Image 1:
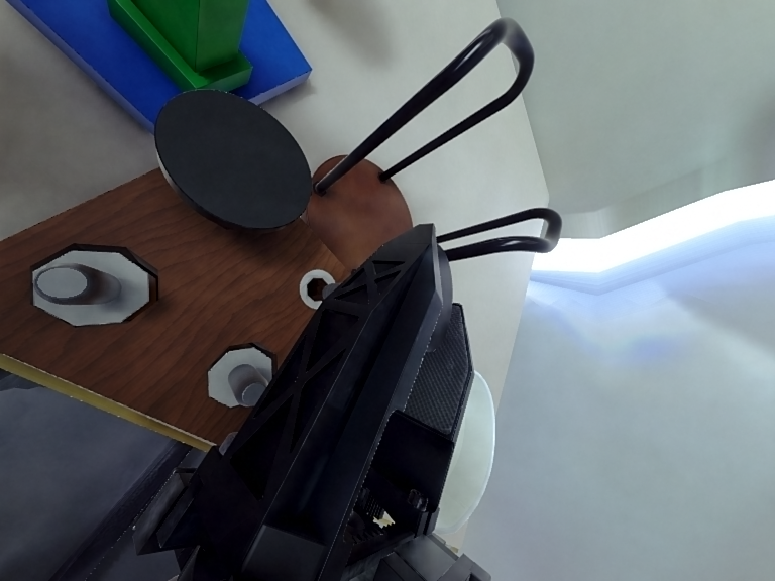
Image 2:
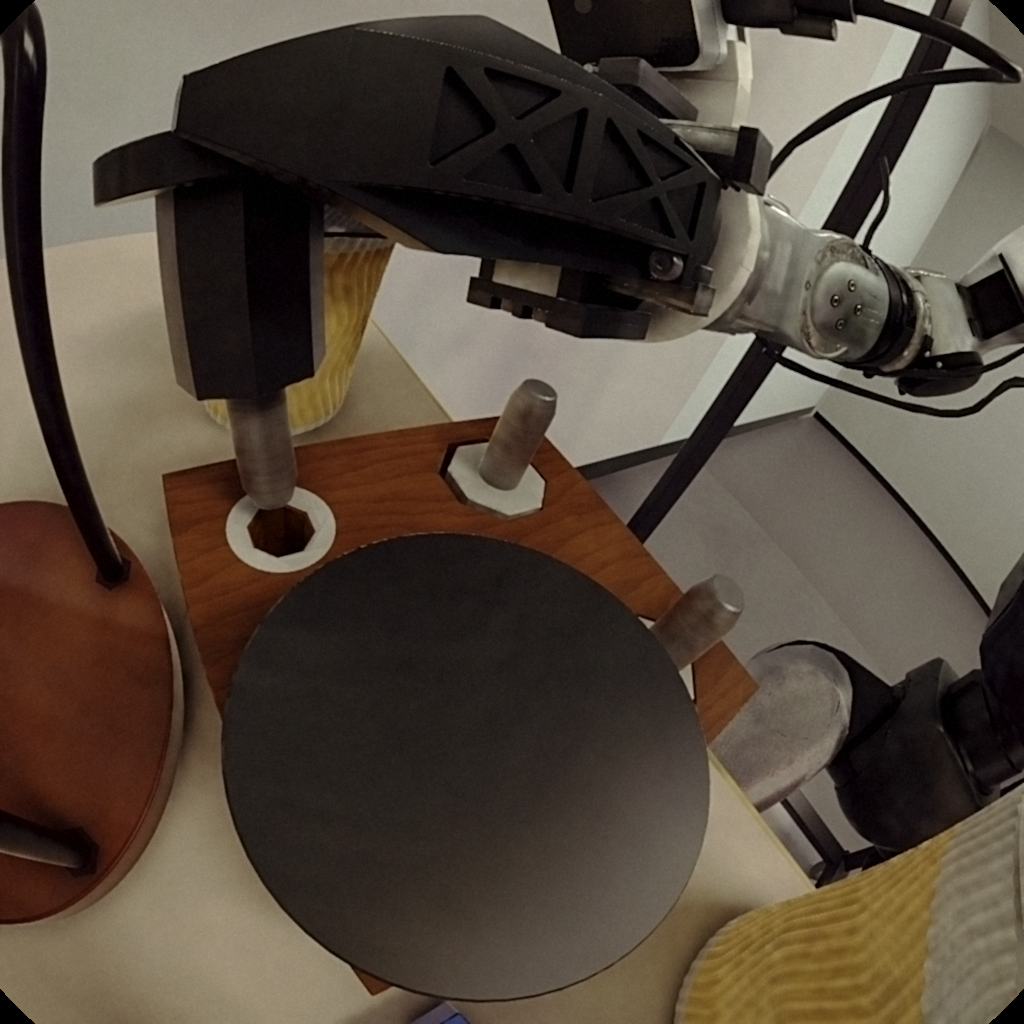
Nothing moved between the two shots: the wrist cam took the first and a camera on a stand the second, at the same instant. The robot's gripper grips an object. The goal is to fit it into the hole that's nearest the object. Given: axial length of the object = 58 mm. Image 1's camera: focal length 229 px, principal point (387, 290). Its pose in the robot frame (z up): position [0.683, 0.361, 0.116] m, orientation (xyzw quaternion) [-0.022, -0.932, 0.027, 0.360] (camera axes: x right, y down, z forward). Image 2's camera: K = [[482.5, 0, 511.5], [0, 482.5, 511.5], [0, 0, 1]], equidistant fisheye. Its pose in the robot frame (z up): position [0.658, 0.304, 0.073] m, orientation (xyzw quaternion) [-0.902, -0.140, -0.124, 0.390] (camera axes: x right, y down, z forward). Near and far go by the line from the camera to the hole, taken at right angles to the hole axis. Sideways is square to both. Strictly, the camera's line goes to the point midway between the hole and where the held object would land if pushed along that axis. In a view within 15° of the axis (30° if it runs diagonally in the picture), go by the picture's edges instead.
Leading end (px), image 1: (327, 292)
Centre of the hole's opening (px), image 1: (319, 289)
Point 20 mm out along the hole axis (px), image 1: (339, 286)
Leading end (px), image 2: (273, 498)
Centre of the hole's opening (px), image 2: (280, 525)
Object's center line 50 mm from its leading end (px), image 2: (240, 195)
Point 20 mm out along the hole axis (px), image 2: (280, 438)
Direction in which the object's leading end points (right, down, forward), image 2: [-0.12, 0.79, 0.61]
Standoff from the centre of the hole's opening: 3.9 mm
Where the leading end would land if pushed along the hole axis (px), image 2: (274, 512)
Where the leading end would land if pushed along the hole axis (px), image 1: (323, 293)
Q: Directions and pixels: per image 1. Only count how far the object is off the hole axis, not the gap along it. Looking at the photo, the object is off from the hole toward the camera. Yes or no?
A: No
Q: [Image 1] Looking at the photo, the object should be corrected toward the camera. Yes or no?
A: Yes
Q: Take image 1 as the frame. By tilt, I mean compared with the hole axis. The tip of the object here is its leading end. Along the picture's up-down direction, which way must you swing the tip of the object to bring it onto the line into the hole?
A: Downward
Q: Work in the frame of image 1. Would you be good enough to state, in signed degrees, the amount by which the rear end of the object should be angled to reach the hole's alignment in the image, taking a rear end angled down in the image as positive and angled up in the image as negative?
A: -6.4°
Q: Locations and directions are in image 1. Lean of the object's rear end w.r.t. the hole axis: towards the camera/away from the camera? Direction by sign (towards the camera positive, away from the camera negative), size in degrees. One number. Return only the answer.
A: -13.2
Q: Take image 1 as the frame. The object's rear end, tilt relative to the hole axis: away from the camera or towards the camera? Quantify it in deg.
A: Away, 13.2°
